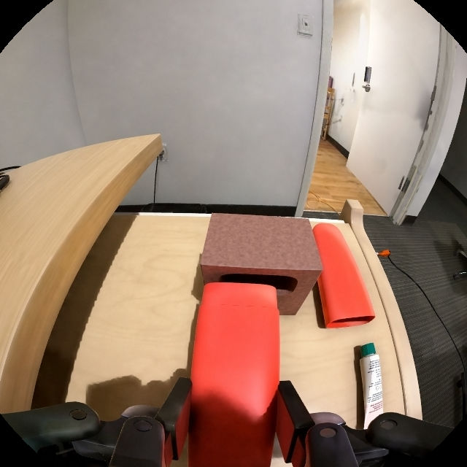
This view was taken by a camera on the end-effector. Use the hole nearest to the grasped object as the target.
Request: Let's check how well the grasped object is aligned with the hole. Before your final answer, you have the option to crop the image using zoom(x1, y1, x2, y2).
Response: zoom(90, 177, 380, 467)
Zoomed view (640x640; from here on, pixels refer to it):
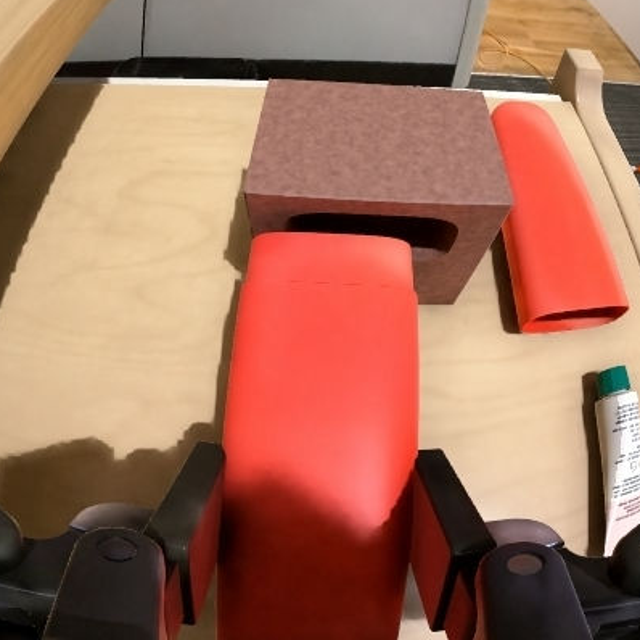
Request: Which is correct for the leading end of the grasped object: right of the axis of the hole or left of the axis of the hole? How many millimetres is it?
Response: 10 mm left
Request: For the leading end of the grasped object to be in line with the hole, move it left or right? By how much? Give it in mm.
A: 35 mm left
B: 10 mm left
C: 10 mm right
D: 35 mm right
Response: C
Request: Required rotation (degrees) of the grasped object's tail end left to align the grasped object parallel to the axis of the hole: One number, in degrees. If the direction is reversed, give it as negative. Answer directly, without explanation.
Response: 0
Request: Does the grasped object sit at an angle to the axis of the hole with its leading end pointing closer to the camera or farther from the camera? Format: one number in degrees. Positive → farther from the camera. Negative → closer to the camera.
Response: -2
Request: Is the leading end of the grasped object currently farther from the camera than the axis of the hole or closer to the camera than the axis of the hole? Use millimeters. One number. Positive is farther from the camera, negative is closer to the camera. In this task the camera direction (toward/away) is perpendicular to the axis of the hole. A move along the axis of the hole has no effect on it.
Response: -1
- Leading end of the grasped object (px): [331, 250]
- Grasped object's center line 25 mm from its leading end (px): [326, 343]
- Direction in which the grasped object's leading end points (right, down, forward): [0.06, -0.71, 0.70]
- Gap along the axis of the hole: 4 mm
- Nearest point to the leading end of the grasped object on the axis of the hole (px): [371, 252]
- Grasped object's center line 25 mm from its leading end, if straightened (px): [325, 342]
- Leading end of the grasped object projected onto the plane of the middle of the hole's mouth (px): [332, 237]
